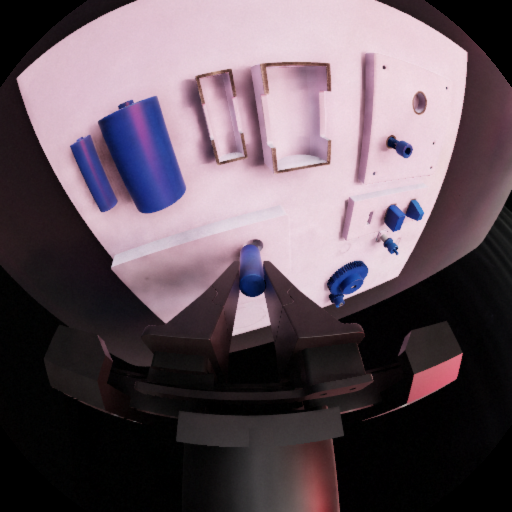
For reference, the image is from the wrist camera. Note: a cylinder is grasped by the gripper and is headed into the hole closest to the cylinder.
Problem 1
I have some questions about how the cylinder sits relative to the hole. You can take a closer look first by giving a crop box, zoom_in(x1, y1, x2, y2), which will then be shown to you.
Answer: zoom_in(210, 230, 310, 330)
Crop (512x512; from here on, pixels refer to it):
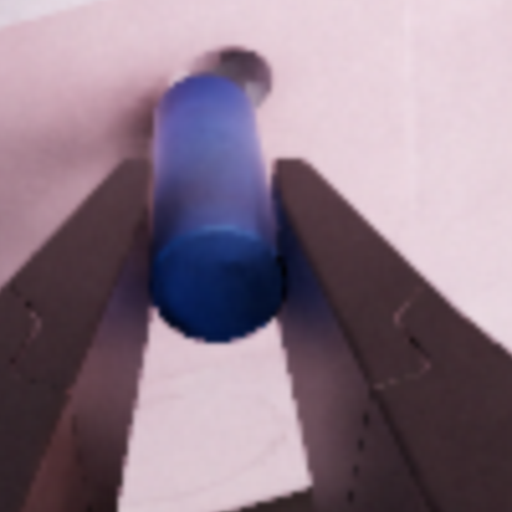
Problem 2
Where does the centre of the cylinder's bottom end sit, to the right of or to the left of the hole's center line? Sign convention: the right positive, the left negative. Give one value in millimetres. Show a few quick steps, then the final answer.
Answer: Leading end at [204, 120], hole at [221, 88]
Gap along the axis ≈ 5.8 mm
Pushed straight in, it lands at [196, 94]
Its miss has a component of 25.9 px to the left
Scale that way ≈ 6.37 px/mm
Offset = 25.9 / 6.37 = 4.1 mm
Answer: -4.1
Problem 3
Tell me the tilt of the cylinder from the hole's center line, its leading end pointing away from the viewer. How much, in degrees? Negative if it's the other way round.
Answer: 25
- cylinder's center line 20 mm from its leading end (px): [209, 176]
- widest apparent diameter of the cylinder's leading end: 102 px
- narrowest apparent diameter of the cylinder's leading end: 94 px
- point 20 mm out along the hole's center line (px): [254, 182]
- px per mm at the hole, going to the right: 6.4
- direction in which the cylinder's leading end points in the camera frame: [-0.06, -0.39, 0.92]
